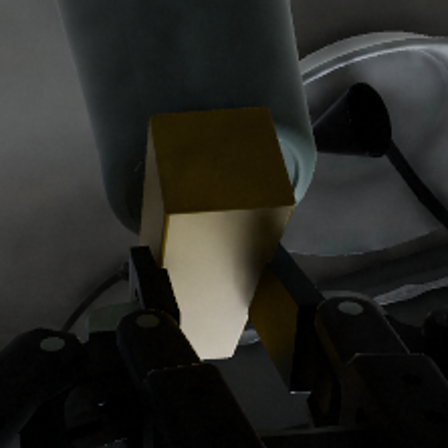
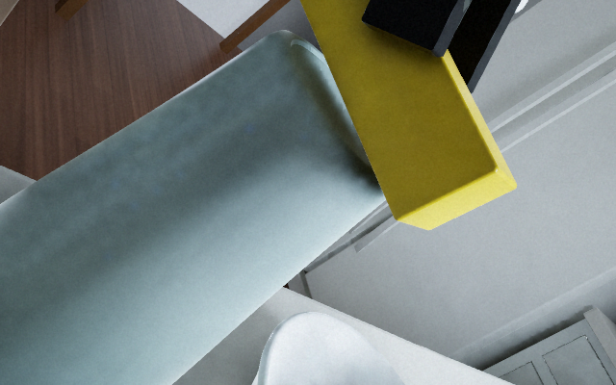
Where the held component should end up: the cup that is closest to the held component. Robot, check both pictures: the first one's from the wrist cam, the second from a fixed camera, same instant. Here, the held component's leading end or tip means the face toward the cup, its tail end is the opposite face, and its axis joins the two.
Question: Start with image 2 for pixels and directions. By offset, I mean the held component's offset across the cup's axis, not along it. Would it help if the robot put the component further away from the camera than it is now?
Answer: Yes
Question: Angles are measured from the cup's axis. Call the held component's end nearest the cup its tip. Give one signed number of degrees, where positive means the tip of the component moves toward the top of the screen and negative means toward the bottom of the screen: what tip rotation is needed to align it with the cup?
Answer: -5.8
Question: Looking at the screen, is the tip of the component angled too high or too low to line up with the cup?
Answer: Too high
